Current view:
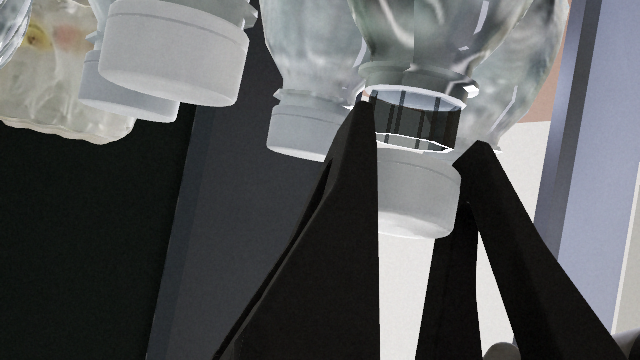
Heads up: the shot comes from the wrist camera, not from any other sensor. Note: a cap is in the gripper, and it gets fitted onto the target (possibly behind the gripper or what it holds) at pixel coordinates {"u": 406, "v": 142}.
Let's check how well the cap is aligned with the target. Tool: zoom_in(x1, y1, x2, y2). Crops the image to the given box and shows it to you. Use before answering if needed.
zoom_in(320, 80, 530, 290)
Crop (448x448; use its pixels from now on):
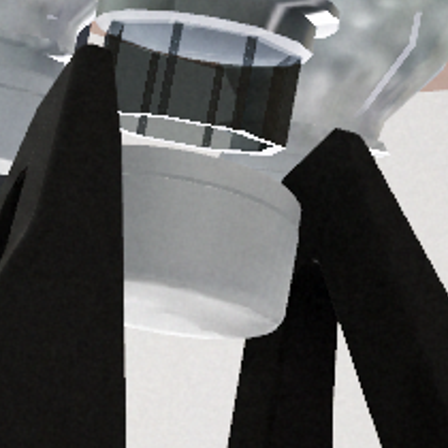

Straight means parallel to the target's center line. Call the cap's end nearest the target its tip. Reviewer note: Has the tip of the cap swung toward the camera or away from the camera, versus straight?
The tip has swung 12.1° away from the camera.

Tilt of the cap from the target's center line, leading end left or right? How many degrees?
0.3 deg left

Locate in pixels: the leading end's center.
(175, 188)

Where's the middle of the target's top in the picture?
(185, 134)

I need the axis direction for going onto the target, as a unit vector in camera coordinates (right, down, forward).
[0.19, -0.98, 0.05]

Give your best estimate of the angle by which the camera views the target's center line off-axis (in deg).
82.4

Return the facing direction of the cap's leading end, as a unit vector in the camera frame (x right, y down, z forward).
[0.20, -0.94, 0.26]

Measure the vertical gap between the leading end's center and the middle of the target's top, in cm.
0.66

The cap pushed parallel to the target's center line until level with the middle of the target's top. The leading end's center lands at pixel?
(185, 132)

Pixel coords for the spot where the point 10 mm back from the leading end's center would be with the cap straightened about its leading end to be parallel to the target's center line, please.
(159, 274)

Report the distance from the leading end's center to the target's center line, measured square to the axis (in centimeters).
0.16
